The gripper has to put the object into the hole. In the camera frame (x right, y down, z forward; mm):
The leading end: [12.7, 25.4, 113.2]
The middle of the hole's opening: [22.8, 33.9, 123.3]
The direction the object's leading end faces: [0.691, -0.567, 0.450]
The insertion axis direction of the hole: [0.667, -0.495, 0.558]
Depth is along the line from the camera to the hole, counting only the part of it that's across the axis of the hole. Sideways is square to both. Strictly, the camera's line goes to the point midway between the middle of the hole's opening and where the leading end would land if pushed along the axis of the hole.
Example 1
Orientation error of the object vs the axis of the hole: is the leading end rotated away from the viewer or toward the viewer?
Toward
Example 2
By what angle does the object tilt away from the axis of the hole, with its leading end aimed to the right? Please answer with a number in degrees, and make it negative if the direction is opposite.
0
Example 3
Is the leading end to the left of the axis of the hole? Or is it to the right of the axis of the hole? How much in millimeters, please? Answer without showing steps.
9.9 mm left
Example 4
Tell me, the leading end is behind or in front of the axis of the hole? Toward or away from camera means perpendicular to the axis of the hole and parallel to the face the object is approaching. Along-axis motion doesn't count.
In front
